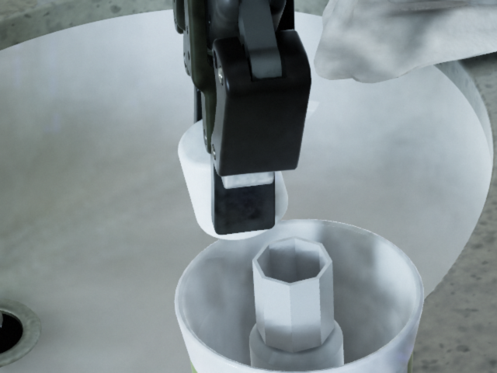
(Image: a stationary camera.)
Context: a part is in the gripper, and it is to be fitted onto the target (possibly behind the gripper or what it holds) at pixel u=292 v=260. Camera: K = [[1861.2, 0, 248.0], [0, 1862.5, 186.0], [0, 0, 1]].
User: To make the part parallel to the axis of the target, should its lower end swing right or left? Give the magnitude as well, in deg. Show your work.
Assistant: Lower end at (243, 211)
10 mm back along its center line: (237, 190)
If it were straight, that would be at (241, 189)
The difference has a component of 4.4 px left
At about 2.77 px/mm, that's 4.4 / 2.77 = 1.6 mm
Its rear end leans asin(1.6 / 10) = 9° that way, so its lower end points right
Final answer: Left, 9 degrees
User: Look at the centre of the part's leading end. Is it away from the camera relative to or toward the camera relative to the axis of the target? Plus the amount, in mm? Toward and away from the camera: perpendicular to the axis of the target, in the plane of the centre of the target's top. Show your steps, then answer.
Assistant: Lower end at (243, 211), target at (292, 260)
Gap along the axis ≈ 14.6 mm
Pushed straight on, it lands at (245, 242)
Its miss has a component of 20.3 px away from the camera
Scale that way ≈ 1.69 px/mm
Offset = 20.3 / 1.69 = 12.0 mm
Final answer: Away, 12.0 mm
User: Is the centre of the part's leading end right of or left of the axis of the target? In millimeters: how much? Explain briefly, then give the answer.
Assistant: Lower end at (243, 211), target at (292, 260)
Gap along the axis ≈ 14.6 mm
Pushed straight on, it lands at (245, 242)
Its miss has a component of 46.2 px left
Scale that way ≈ 2.73 px/mm
Offset = 46.2 / 2.73 = 16.9 mm
Final answer: Left, 16.9 mm
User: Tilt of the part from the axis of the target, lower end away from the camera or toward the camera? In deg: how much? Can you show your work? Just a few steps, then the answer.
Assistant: Lower end at (243, 211)
10 mm back along its center line: (237, 190)
If it were straight, that would be at (241, 189)
The difference has a component of 0.7 px toward the camera
At about 1.64 px/mm, that's 0.7 / 1.64 = 0.4 mm
Its rear end leans asin(0.4 / 10) = 2° that way, so its lower end points away from the camera
Final answer: Away, 2 degrees
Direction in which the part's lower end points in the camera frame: [0.21, 0.76, 0.61]
